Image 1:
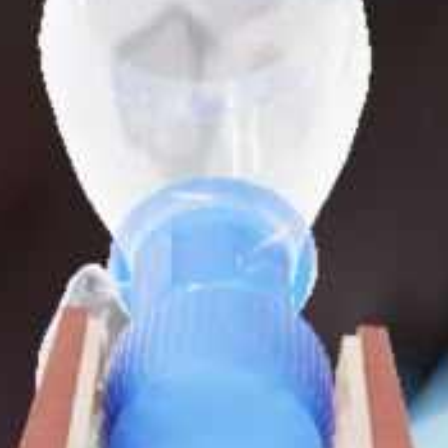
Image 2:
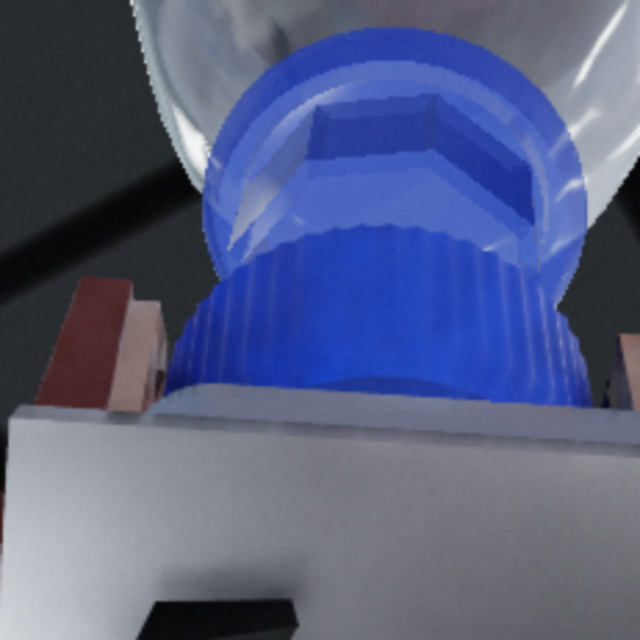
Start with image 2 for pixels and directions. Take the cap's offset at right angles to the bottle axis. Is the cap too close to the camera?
No.
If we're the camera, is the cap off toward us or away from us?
away from us
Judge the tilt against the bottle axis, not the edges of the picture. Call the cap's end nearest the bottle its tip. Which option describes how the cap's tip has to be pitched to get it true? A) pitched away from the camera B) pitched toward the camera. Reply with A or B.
A
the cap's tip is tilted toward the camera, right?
yes
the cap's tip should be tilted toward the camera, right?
no
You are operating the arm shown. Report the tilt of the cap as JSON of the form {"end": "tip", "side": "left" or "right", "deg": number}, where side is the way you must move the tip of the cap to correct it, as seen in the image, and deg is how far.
{"end": "tip", "side": "right", "deg": 3}
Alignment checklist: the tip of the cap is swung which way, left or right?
left
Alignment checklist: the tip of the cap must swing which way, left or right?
right
